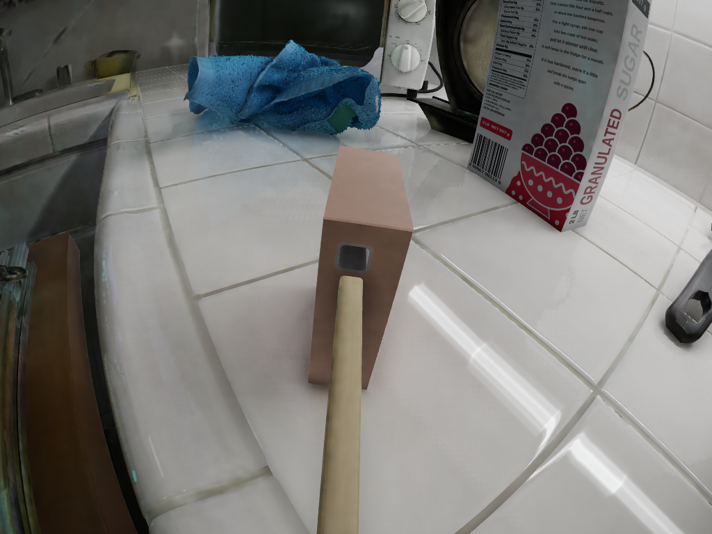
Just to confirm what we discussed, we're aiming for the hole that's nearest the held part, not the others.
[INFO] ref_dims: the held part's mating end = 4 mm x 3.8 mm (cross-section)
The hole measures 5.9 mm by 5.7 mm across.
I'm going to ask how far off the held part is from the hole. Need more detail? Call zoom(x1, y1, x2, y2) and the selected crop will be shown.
zoom(250, 170, 580, 500)
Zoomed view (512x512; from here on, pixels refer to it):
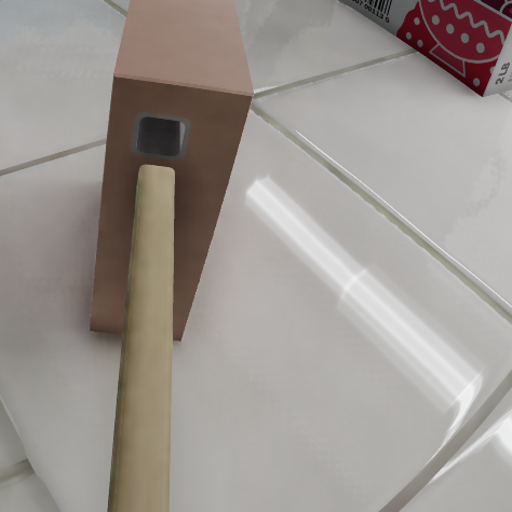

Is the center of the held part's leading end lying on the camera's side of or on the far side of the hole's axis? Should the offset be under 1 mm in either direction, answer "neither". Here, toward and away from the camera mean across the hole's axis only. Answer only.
camera's side

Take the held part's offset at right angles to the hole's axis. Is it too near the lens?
Yes

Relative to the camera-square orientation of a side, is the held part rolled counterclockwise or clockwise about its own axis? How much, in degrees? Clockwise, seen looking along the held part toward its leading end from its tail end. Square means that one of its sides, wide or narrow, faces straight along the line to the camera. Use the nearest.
6° clockwise

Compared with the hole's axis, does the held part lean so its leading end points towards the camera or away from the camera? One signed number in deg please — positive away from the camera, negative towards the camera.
-1

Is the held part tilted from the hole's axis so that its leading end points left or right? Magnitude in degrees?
0°

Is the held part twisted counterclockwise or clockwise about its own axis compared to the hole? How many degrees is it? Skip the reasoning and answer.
0°

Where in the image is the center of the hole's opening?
(160, 137)

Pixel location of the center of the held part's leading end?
(155, 178)

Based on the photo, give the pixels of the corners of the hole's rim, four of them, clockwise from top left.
(140, 115), (186, 122), (179, 157), (135, 151)

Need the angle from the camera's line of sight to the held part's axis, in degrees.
41

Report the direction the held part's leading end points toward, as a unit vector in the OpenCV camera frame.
[0.02, -0.61, 0.79]

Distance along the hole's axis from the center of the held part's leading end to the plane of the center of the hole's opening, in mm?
12 mm

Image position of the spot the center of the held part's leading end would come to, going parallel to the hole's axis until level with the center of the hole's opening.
(159, 118)
